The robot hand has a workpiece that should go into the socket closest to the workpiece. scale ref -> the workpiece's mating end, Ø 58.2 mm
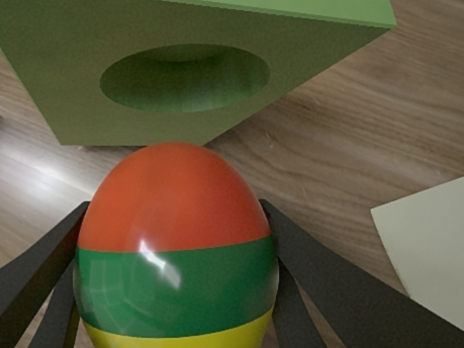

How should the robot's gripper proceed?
Move the workpiece 6 mm right and 4 mm to the far side. Then guide it straight in.
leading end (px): (170, 143)
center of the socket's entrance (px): (184, 87)
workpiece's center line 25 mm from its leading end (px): (174, 220)

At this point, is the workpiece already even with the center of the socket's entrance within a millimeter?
no
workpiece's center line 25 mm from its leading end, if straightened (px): (173, 220)
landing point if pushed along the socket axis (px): (167, 84)
